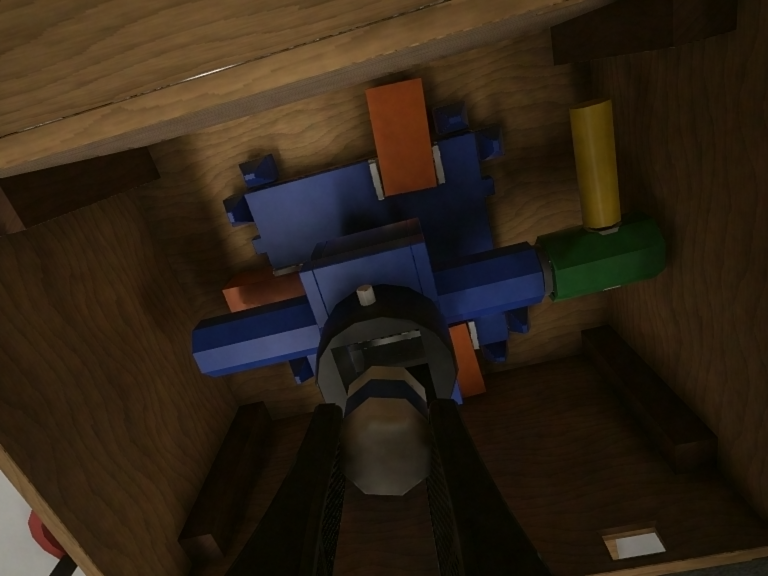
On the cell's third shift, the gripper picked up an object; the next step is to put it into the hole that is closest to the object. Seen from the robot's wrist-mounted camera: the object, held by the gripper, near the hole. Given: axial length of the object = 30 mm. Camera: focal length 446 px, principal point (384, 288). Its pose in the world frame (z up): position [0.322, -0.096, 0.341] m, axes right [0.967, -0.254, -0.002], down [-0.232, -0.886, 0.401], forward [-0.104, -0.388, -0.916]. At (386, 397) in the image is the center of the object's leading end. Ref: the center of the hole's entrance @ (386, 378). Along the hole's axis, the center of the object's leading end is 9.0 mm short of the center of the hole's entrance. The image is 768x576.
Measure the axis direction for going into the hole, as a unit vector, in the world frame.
[0.00, 0.00, -1.00]

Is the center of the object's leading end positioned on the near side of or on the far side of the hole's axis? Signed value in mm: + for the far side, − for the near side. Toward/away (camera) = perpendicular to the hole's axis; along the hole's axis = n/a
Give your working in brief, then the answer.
Leading end at (386, 397), hole at (386, 378)
Gap along the axis ≈ 9.0 mm
Pushed straight in, it lands at (386, 379)
Its miss has a component of 1.1 px to the far side
Scale that way ≈ 2.62 px/mm
Offset = 1.1 / 2.62 = 0.4 mm
Answer: 0.4

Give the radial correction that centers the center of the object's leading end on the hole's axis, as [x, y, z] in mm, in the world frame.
[0.2, 0.4, 0.0]

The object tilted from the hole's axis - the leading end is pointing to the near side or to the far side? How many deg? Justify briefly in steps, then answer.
If it were straight, the object would be seen about 37° from end-on
It's seen about 29° from end-on
Its back end leans 37 - 29 = 8° to the near side, so its leading end points to the far side
Answer: 8 degrees to the far side
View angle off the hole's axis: 35 degrees
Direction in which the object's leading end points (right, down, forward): [0.01, -0.27, 0.96]
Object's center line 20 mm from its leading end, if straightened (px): (386, 445)
